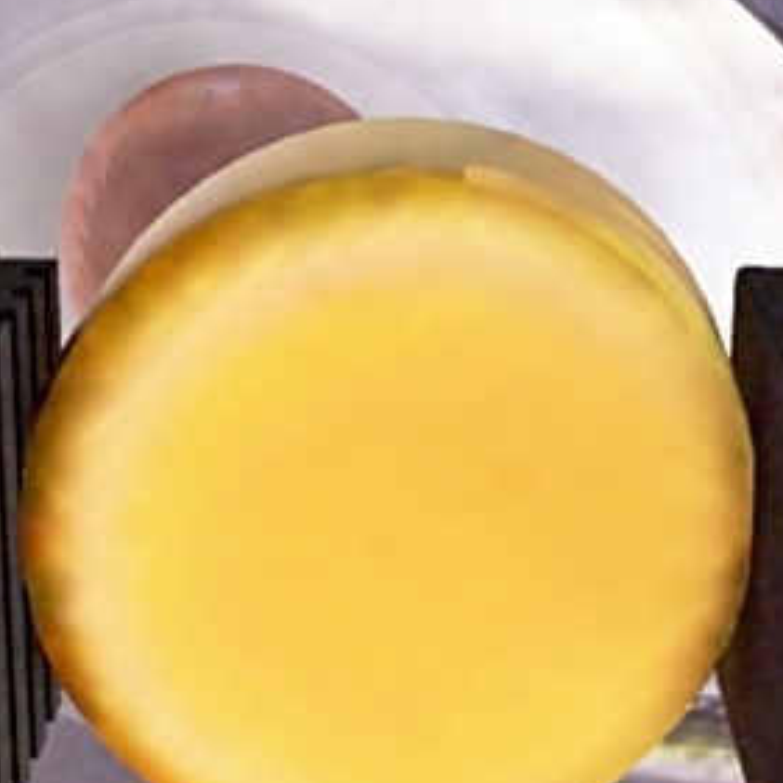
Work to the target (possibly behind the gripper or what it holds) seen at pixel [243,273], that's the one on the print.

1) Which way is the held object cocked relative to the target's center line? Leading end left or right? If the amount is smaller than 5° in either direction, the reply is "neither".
right

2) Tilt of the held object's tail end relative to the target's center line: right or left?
left

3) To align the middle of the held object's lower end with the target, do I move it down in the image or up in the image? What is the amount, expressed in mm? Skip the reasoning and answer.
down, 2.8 mm

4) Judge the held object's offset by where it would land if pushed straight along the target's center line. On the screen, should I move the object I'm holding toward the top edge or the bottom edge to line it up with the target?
bottom
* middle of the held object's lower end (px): [393, 443]
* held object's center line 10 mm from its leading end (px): [392, 513]
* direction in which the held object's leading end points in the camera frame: [0.01, -0.34, 0.94]

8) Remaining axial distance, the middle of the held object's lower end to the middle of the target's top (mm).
Unclear when looking along the axis: about 32 to 49 mm. A side view would settle it.
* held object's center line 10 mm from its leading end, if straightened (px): [425, 512]
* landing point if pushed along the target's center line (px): [295, 230]
